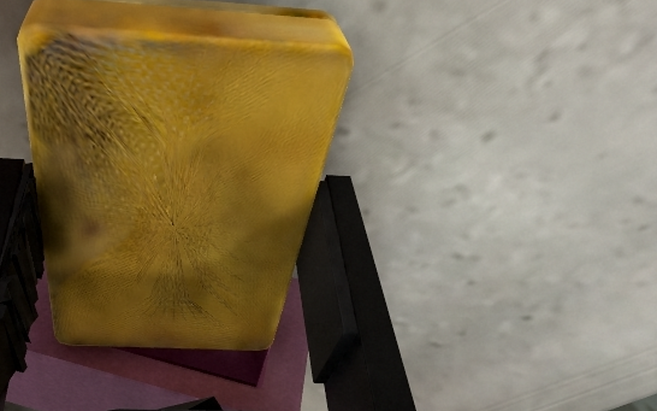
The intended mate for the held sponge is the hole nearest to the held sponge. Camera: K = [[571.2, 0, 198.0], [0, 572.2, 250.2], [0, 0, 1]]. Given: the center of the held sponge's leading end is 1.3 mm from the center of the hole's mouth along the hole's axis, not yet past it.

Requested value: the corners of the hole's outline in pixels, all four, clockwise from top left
(77, 283), (272, 335), (262, 389), (50, 330)
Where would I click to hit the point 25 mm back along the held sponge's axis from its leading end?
(169, 273)
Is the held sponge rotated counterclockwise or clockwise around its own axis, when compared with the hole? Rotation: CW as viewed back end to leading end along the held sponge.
counterclockwise
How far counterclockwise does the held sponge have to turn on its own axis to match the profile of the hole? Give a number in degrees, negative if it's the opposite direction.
-16.0
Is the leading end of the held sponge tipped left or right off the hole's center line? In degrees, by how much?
0.9° right
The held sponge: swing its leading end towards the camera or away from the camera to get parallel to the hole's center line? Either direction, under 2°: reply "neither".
neither
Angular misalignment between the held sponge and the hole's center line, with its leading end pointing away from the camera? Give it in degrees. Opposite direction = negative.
-0.4
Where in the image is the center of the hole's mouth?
(164, 333)
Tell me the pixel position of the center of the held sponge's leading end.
(165, 324)
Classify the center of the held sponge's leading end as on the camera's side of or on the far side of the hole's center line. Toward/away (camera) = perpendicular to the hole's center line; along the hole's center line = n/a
far side
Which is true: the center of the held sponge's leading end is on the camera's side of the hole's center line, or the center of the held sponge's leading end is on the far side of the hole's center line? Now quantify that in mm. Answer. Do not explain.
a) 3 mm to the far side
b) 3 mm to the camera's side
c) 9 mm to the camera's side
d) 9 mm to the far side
a
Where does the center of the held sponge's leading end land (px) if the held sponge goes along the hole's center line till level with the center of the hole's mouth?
(164, 326)
